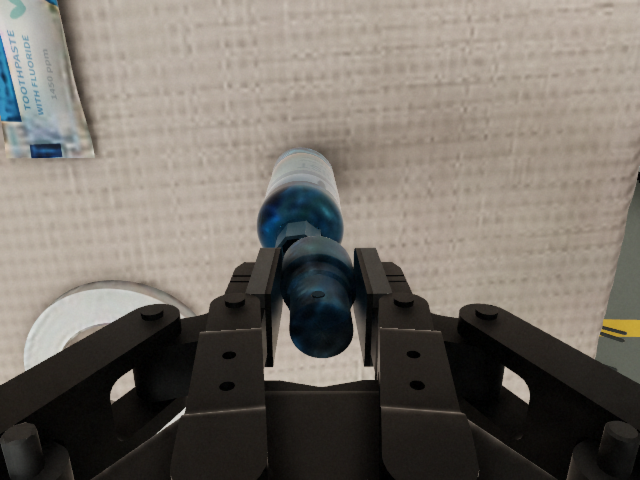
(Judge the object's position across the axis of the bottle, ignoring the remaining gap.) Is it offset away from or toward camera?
Toward

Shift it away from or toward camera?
Away

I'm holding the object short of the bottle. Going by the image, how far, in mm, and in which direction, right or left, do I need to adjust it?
7 mm, left

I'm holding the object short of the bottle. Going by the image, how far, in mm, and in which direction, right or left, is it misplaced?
7 mm, right
